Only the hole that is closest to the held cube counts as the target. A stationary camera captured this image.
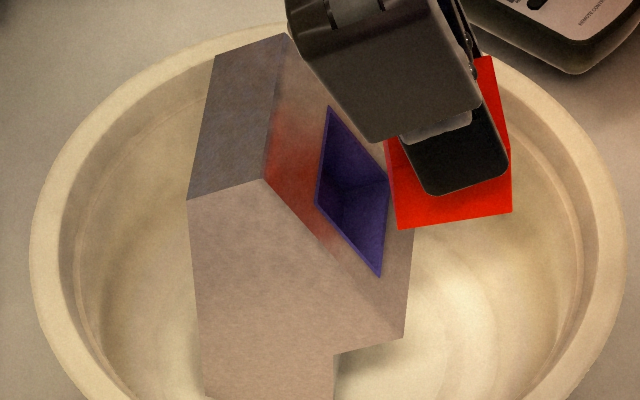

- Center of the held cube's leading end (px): (386, 152)
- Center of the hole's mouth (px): (354, 191)
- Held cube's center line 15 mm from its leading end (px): (445, 143)
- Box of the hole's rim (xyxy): [316, 111, 388, 271]
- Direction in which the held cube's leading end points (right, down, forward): [-0.99, 0.14, 0.00]
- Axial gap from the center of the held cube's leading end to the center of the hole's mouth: 13 mm
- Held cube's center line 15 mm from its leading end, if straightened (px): (438, 137)
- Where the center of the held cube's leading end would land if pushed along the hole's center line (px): (342, 165)

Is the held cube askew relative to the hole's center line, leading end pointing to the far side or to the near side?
Near side

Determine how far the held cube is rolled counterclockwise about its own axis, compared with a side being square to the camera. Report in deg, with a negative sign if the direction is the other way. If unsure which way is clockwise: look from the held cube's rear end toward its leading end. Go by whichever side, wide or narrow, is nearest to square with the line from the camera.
-35

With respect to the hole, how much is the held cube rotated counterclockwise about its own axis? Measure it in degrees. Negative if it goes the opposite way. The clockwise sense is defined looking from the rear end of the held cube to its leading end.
9

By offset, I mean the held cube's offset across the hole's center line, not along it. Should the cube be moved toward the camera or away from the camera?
away from the camera

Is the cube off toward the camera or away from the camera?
toward the camera
